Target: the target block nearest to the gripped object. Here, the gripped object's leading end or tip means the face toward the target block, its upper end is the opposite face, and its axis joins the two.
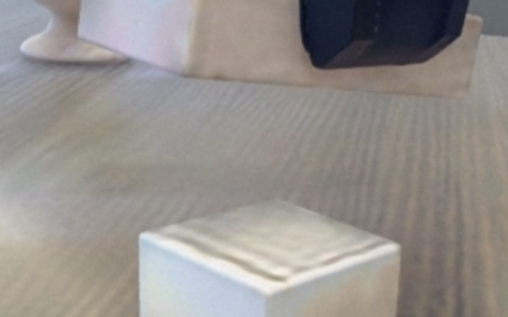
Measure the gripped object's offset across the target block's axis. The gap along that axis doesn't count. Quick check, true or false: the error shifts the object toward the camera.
False
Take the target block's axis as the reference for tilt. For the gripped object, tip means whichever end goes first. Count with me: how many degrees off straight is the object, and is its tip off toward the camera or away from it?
5 degrees, toward the camera.
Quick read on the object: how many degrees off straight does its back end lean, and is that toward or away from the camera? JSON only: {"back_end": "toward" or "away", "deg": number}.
{"back_end": "away", "deg": 5}
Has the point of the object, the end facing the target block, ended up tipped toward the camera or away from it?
Toward the camera
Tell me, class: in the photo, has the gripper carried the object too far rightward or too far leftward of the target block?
It has carried it too far rightward.
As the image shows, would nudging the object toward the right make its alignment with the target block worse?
Yes
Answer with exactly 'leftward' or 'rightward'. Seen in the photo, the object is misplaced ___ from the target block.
rightward
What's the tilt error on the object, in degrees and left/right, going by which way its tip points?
7° left
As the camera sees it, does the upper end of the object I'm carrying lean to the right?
Yes
